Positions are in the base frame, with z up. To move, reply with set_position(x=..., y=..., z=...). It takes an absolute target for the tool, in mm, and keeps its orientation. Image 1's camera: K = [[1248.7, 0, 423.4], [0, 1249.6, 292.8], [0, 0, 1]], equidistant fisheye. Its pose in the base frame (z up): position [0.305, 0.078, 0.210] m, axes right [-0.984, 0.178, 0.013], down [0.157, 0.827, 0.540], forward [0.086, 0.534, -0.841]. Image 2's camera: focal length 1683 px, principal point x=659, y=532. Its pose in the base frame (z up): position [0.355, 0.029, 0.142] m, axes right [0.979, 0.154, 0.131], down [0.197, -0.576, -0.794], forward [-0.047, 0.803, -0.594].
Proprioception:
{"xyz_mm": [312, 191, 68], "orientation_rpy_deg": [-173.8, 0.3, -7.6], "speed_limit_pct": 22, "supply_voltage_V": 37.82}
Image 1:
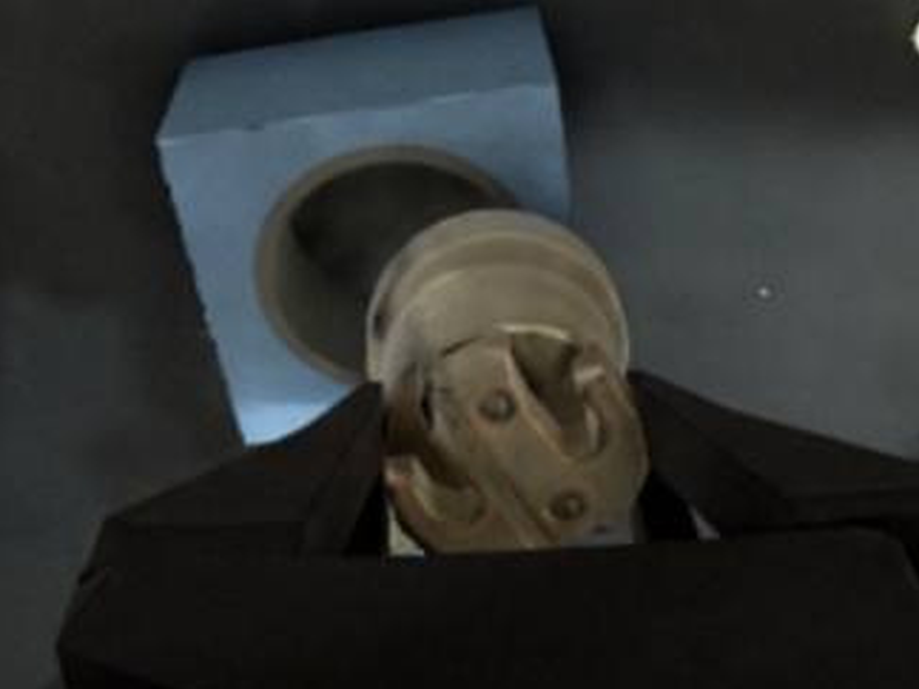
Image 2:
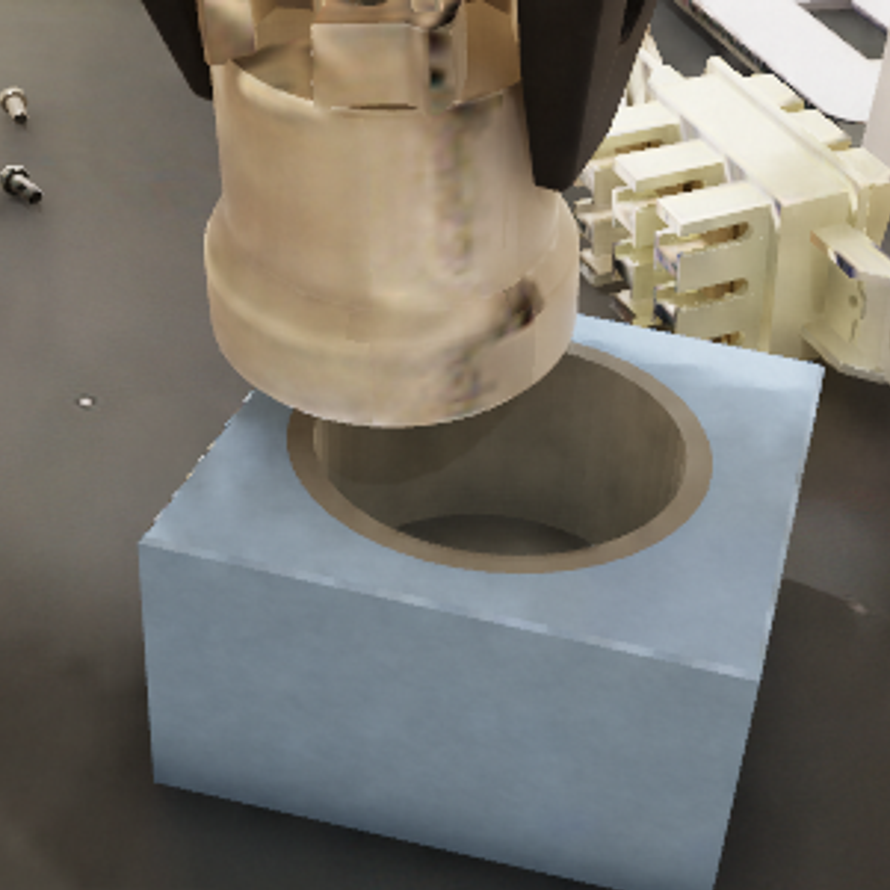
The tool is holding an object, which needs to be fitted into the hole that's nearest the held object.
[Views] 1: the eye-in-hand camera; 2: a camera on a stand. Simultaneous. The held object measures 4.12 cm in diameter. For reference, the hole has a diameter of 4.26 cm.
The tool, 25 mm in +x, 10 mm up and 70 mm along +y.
set_position(x=337, y=261, z=78)
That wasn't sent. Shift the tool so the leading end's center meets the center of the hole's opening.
set_position(x=327, y=185, z=58)
